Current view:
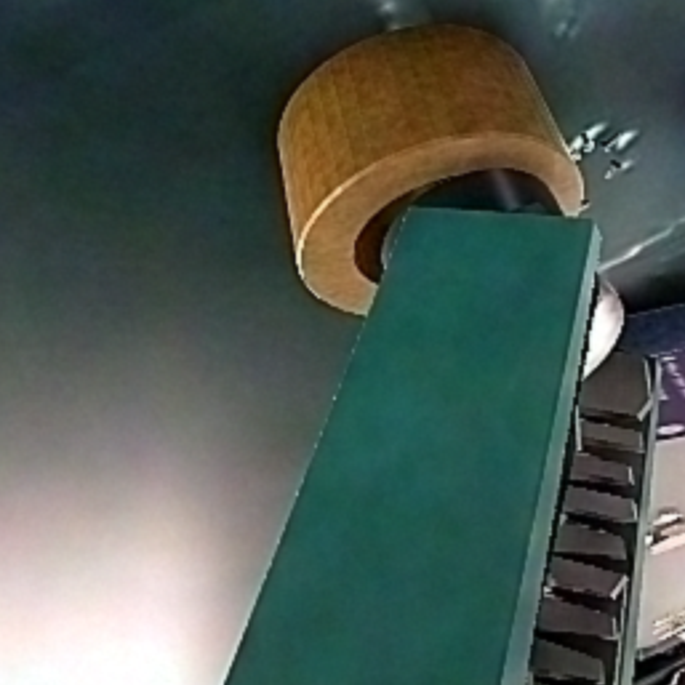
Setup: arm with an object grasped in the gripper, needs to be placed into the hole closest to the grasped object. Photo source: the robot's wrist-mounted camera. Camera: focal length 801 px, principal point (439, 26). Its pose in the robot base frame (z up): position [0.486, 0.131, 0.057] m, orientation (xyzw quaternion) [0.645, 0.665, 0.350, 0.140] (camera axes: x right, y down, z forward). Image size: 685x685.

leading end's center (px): (469, 230)
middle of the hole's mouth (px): (446, 235)
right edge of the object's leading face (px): (553, 197)
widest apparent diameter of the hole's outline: 189 px
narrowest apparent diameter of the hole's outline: 103 px
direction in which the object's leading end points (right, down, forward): [-0.29, -0.57, 0.77]
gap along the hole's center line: 2.2 mm
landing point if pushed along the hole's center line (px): (465, 218)

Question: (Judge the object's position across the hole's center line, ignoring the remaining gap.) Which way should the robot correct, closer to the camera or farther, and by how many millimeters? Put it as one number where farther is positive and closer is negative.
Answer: +2.8 mm

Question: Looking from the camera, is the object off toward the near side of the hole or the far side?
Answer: Near side

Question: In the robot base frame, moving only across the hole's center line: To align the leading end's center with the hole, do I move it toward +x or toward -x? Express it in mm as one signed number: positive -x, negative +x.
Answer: -3.8

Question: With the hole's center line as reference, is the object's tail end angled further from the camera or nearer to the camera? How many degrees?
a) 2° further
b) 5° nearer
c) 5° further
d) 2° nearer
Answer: b

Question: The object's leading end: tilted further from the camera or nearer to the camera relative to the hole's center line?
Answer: further

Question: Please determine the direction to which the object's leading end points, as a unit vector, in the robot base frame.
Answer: [0.10, -0.02, -0.99]

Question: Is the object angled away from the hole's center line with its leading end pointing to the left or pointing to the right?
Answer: left

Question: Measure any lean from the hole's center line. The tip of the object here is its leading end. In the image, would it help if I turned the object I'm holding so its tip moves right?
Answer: Yes

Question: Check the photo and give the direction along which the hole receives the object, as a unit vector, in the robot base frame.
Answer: [0.00, 0.00, -1.00]

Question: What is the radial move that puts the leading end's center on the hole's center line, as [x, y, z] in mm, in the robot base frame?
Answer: [3.8, -2.5, 0.0]

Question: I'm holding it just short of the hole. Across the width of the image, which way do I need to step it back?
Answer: To the left.

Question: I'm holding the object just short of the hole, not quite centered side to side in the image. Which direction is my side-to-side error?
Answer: Rightward.
